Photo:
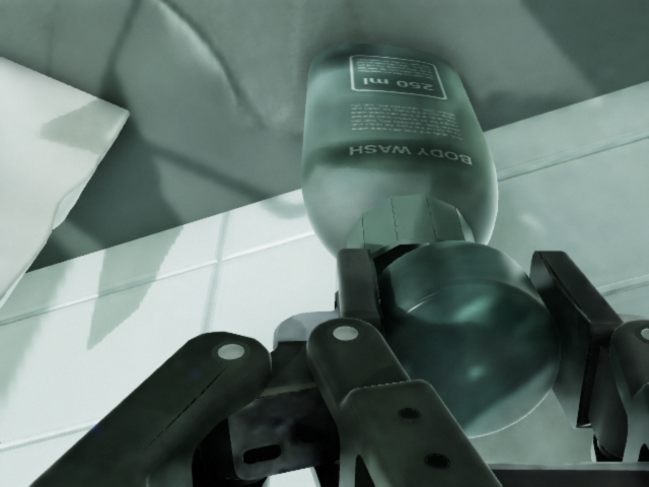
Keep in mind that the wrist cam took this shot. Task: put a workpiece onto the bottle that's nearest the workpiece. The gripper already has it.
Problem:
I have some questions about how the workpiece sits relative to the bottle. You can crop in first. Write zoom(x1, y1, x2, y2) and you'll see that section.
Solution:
zoom(260, 137, 610, 487)
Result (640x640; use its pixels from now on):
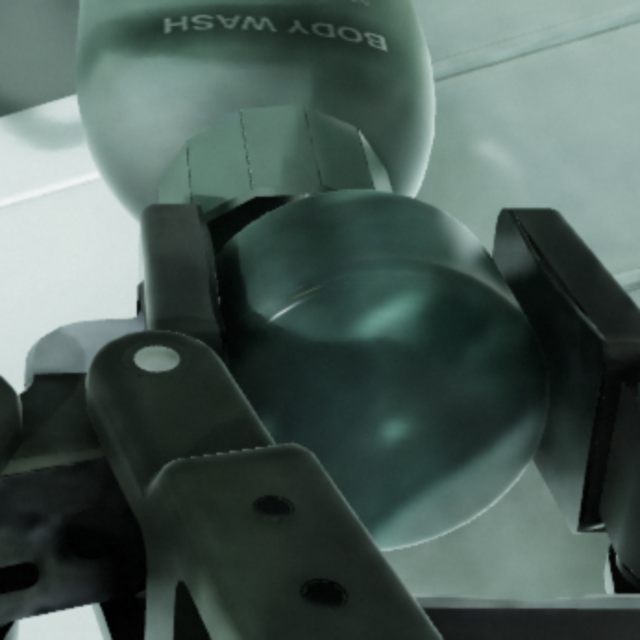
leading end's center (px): (345, 319)
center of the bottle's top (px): (286, 288)
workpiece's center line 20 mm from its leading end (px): (377, 405)
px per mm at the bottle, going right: 7.7
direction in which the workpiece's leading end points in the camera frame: [-0.02, -0.38, 0.92]
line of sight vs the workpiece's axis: 30°
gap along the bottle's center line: 11.3 mm
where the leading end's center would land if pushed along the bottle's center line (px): (332, 263)

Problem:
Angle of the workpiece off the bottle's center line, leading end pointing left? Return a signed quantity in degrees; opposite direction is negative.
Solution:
+3

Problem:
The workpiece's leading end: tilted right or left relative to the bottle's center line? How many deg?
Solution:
left, 3°

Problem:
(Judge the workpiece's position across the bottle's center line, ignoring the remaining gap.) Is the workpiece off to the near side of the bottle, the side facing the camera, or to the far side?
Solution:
near

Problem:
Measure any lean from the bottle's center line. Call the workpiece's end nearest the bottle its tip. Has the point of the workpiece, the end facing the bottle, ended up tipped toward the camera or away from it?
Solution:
Away from it

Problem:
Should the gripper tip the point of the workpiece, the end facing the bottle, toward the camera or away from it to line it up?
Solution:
Toward the camera

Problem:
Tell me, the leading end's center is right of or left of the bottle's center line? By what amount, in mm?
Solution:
right, 6.5 mm

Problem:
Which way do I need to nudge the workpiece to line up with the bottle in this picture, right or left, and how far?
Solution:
Left, 6.5 mm

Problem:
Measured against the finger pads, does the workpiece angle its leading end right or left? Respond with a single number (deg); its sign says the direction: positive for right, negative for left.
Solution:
0
